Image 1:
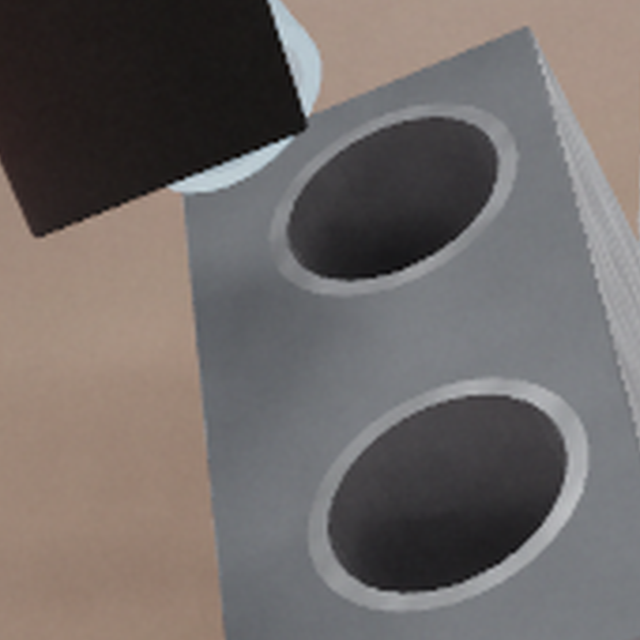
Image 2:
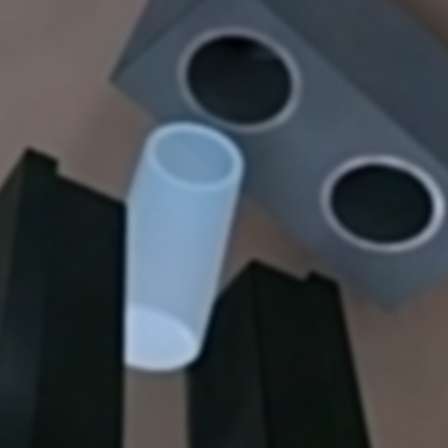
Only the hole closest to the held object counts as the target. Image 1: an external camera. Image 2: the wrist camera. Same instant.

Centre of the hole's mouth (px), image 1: [391, 197]
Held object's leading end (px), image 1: [231, 106]
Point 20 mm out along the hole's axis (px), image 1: [283, 2]
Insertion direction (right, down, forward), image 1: [0.41, 0.71, 0.57]
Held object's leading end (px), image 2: [193, 158]
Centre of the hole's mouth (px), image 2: [238, 81]
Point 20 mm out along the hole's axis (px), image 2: [213, 158]
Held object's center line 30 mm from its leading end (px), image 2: [147, 324]
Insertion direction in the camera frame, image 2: [0.20, -0.51, 0.84]
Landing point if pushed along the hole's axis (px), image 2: [212, 106]
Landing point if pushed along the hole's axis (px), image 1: [306, 235]
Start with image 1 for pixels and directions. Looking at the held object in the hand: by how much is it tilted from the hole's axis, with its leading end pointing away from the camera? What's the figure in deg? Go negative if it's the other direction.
5
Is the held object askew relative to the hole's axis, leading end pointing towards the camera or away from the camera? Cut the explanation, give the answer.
Away
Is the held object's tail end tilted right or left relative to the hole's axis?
Left
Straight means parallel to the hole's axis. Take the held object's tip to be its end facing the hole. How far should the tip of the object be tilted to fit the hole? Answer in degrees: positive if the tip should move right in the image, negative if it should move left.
-9°
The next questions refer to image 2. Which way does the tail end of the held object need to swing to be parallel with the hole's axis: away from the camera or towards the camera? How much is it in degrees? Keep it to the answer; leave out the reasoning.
Towards, 10°
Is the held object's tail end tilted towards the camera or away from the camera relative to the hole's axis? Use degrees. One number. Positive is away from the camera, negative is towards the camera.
10
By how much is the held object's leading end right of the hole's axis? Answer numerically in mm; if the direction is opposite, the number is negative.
-2.8
